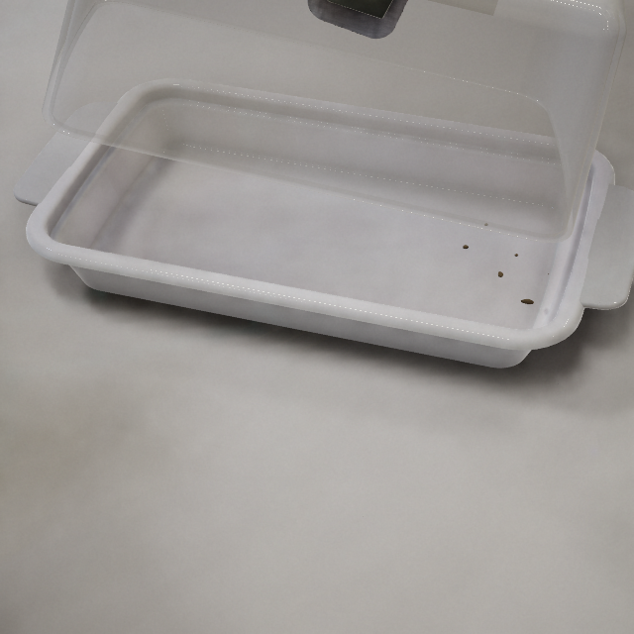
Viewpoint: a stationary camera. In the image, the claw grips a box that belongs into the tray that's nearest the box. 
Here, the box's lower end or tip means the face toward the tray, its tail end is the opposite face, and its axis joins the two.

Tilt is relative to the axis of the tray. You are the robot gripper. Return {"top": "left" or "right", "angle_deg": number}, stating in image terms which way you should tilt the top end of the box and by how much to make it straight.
{"top": "left", "angle_deg": 12.8}

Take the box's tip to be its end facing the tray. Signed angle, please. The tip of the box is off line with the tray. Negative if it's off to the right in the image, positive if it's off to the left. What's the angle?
12.8°

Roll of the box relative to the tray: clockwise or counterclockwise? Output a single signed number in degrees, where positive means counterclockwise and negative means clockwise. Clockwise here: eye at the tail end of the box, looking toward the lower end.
13.3

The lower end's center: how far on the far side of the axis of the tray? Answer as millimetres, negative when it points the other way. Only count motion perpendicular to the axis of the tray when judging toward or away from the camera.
3.3

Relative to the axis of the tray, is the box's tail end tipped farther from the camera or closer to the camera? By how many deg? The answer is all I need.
Farther, 3.7 degrees

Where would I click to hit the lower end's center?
(317, 113)

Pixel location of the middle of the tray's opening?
(327, 192)

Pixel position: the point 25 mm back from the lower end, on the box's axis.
(338, 34)

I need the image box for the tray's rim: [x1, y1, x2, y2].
[26, 78, 605, 336]

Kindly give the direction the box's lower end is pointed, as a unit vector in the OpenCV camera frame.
[-0.22, 0.79, 0.57]

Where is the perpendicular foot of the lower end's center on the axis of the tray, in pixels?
(328, 119)

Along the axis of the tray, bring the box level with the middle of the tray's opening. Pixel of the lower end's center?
(317, 186)

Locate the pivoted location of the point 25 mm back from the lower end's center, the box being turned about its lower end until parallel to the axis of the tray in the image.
(317, 35)
